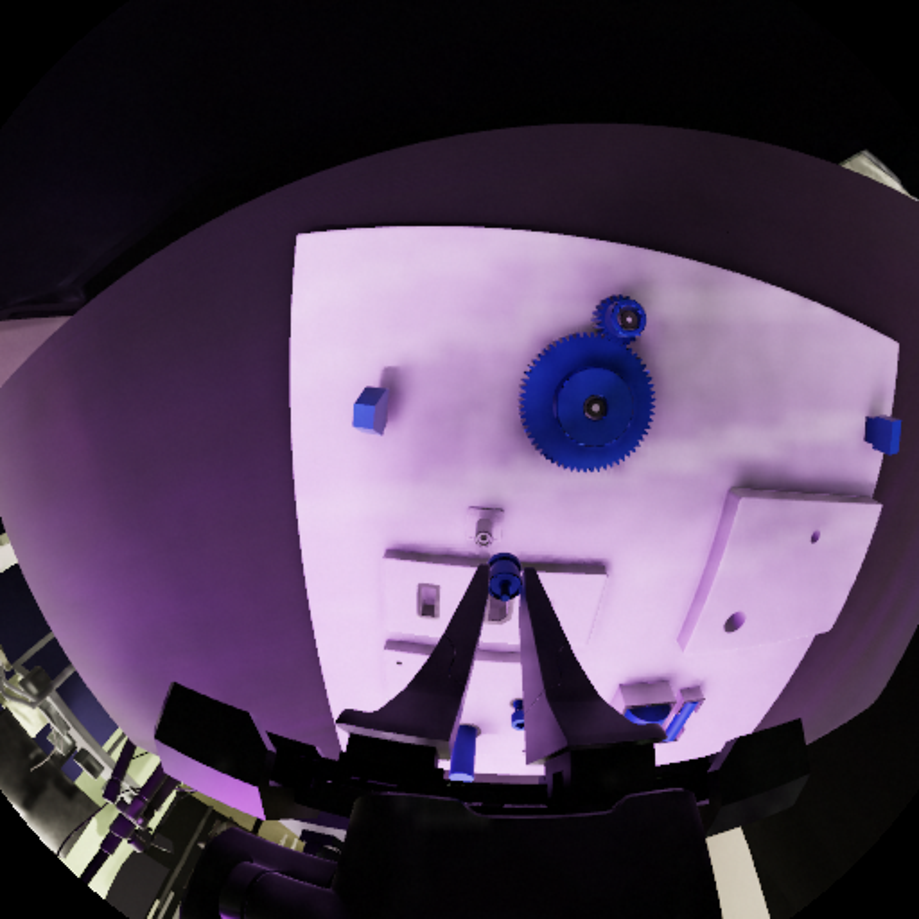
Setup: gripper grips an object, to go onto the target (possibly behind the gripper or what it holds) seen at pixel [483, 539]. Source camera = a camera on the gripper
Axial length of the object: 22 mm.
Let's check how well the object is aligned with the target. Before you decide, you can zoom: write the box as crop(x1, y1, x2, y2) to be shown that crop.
crop(400, 480, 580, 660)
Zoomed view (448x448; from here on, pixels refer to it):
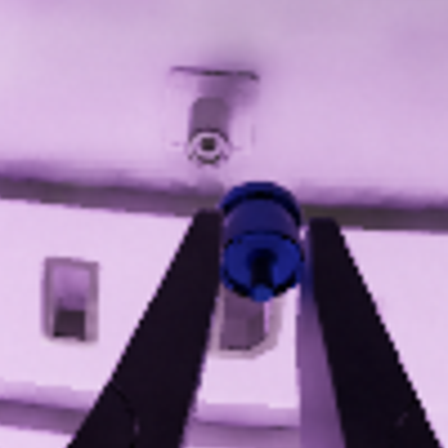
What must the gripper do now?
Move the object 8.7 mm left and 2.5 mm towards the camera. Then push it straight on.
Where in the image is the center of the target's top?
[208, 149]
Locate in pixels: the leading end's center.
[257, 216]
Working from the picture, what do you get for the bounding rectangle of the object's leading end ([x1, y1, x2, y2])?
[213, 179, 302, 251]
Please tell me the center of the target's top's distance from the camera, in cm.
17.9 cm
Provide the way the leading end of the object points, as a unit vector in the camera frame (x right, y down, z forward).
[0.07, -0.28, 0.96]
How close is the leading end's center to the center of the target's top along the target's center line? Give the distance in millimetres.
19.3 mm
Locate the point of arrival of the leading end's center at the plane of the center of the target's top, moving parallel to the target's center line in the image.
[255, 161]
